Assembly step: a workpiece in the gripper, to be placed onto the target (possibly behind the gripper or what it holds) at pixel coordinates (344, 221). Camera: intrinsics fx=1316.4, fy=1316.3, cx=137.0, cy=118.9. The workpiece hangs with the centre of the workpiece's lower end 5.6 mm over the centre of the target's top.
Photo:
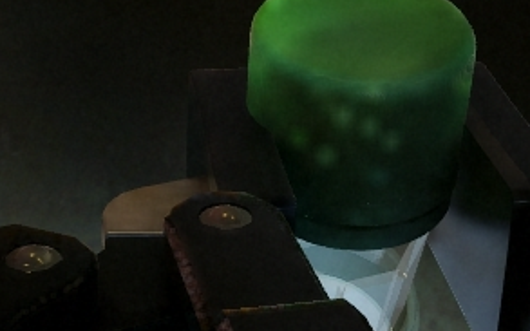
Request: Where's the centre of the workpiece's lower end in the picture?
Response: (347,184)
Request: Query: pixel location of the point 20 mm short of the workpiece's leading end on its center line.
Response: (361,45)
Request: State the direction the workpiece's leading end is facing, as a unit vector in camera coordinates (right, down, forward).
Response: [0.01, 0.81, 0.59]
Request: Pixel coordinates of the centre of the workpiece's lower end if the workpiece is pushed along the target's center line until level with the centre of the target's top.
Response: (341,209)
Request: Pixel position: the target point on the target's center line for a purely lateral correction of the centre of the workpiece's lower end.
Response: (350,195)
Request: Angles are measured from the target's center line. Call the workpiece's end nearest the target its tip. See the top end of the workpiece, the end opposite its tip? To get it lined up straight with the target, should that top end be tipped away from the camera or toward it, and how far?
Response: Toward the camera, 15.7 degrees.
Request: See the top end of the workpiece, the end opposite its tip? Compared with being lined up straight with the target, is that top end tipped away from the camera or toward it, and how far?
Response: Away from the camera, 15.7 degrees.
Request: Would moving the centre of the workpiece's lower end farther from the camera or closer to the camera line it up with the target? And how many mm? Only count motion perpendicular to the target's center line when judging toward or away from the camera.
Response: closer, 2 mm
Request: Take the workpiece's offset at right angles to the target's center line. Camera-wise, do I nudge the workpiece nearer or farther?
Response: nearer
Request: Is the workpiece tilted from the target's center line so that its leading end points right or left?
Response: right
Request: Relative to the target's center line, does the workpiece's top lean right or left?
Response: left
